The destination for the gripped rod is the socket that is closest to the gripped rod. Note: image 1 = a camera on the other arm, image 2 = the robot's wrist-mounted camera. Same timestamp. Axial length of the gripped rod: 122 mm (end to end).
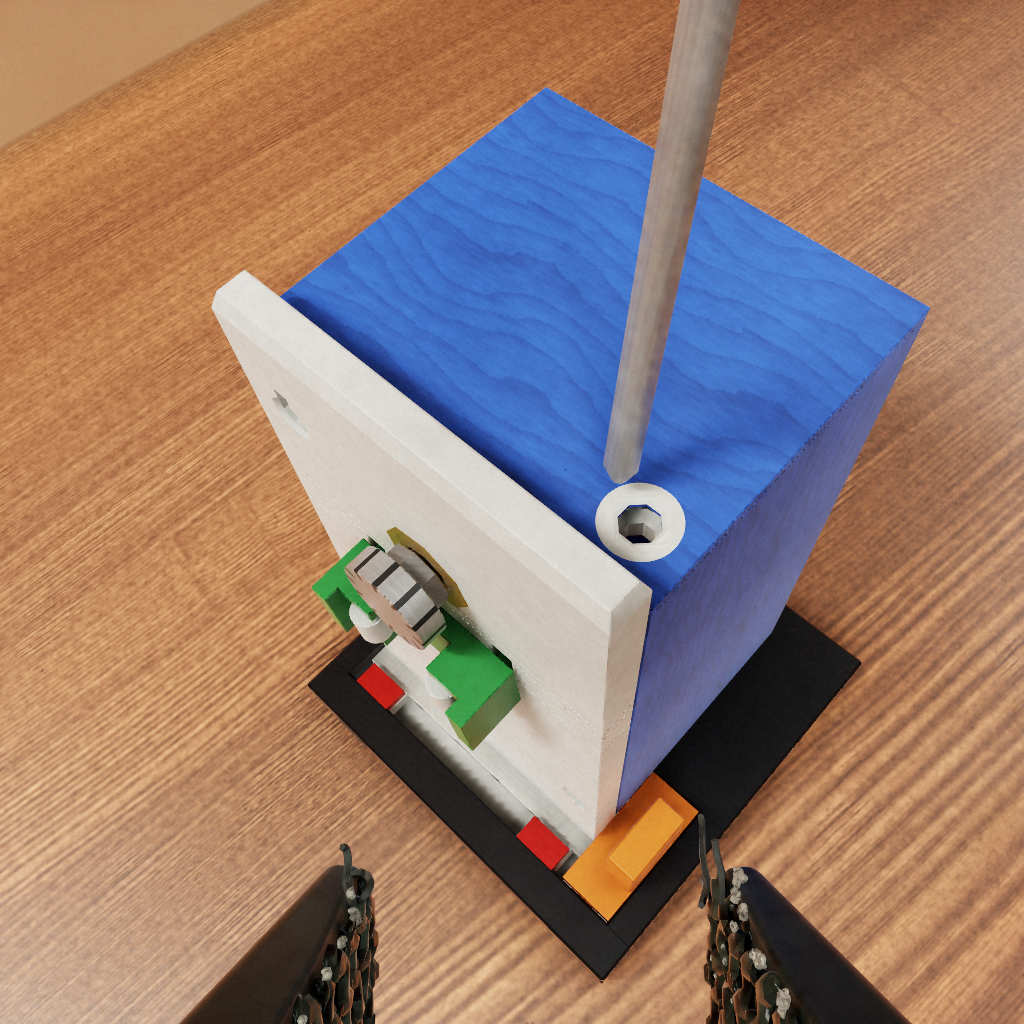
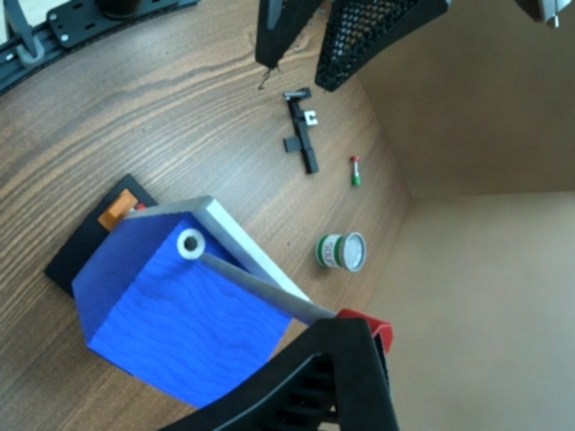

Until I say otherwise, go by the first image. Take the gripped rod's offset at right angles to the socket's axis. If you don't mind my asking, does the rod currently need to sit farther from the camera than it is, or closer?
closer

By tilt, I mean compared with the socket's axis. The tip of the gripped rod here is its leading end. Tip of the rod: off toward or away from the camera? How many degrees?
Toward, 8°

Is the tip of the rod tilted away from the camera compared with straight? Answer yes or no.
no

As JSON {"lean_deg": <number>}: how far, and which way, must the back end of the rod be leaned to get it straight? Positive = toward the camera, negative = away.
{"lean_deg": 8}

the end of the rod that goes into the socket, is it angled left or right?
left

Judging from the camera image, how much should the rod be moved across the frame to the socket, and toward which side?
5.0 mm toward the right
